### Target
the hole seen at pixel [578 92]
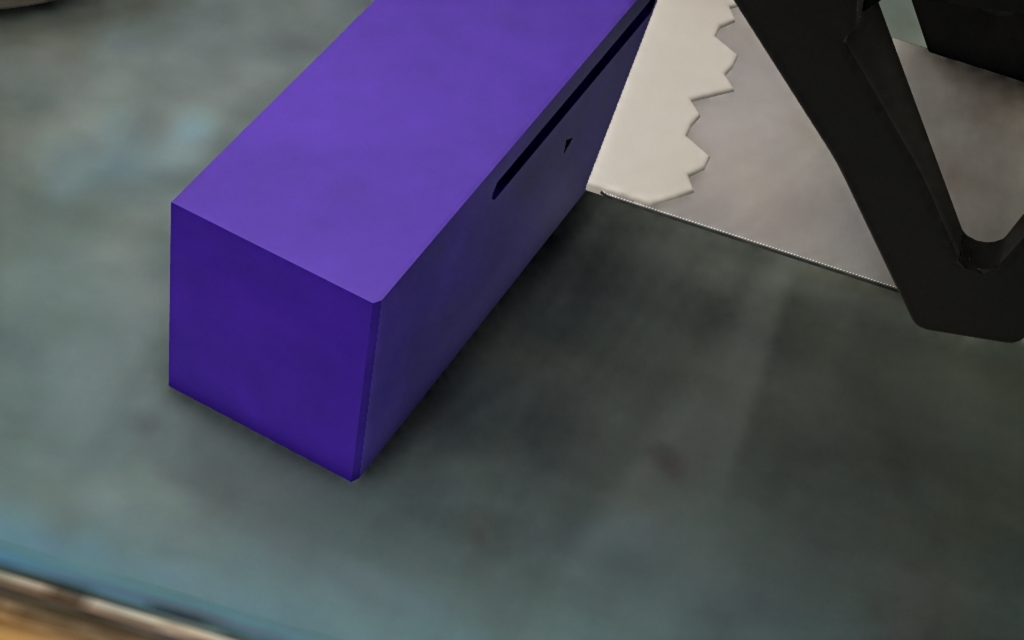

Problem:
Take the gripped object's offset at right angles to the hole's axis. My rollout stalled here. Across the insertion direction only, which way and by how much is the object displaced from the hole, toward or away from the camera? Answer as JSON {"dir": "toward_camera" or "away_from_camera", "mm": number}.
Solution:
{"dir": "toward_camera", "mm": 5.5}
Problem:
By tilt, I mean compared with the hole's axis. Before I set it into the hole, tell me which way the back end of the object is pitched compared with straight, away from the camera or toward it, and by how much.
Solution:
Away from the camera by 11°
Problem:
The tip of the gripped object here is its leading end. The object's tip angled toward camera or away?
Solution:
toward
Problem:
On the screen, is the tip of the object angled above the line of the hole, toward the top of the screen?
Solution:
No
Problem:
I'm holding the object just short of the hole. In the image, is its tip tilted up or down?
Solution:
Down
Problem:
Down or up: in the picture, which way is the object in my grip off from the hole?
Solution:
up
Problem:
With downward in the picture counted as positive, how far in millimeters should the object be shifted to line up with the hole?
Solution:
+5.8 mm
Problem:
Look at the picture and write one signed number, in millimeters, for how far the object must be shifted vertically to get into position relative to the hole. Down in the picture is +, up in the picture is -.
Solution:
+5.8 mm
